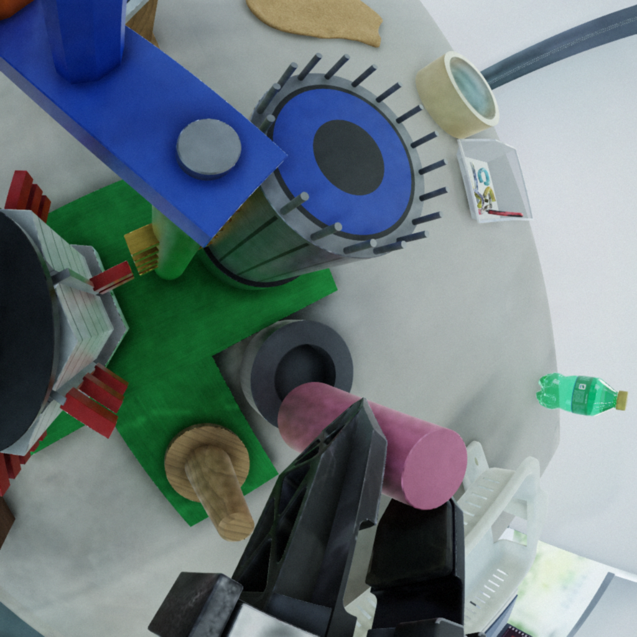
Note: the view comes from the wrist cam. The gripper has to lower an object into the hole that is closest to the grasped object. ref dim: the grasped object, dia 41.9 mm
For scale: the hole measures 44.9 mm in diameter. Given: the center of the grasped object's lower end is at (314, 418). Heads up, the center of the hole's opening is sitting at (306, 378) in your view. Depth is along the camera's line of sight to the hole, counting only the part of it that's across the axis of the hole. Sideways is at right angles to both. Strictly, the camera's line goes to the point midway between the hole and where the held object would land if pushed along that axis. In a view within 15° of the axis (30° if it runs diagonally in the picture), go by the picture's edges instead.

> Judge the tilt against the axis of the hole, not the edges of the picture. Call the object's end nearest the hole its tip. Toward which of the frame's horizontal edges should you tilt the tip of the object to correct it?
Toward the top edge
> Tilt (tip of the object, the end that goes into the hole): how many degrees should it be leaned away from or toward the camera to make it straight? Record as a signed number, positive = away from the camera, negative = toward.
-12°
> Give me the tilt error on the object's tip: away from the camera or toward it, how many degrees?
Away from the camera, 12°
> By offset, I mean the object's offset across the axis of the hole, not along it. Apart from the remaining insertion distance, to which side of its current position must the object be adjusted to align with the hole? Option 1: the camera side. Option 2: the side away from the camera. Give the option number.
2
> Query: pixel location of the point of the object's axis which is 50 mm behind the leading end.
(353, 436)
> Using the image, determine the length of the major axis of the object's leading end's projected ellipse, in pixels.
74 px
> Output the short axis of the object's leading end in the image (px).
69 px
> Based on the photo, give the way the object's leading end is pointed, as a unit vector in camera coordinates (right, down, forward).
[-0.34, 0.14, 0.93]
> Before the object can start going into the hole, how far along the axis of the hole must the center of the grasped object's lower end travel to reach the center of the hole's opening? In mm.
32.5 mm
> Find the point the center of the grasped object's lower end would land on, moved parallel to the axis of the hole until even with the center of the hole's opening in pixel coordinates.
(290, 404)
